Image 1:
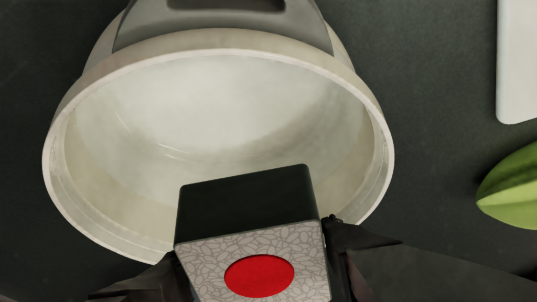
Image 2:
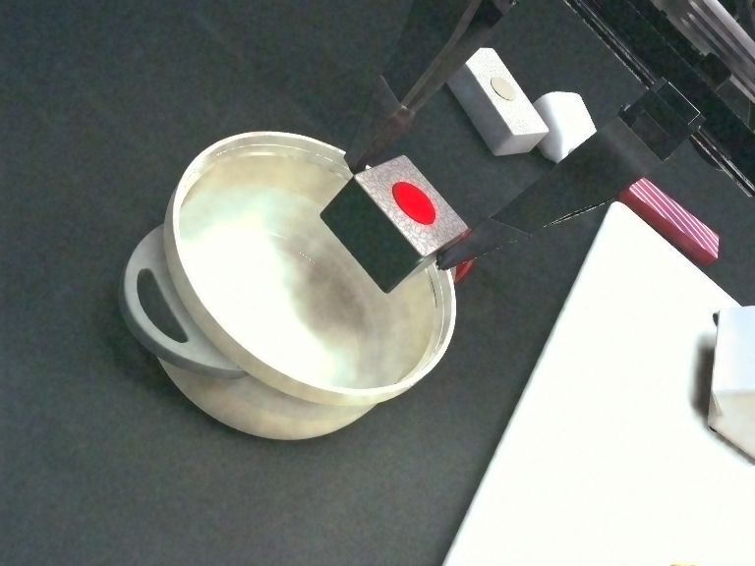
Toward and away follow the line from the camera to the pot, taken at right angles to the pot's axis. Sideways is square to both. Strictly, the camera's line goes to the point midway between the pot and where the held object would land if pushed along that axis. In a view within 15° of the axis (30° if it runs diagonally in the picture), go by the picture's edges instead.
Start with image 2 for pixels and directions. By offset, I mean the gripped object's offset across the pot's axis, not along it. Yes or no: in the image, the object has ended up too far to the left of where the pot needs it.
No
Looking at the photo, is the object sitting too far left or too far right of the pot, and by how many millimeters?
Too far right, 11.6 mm
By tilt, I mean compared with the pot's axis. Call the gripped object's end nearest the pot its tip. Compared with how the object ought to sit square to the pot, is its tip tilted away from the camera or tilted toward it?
Toward it
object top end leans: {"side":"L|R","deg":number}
{"side":"R","deg":3}
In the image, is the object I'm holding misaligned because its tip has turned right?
No
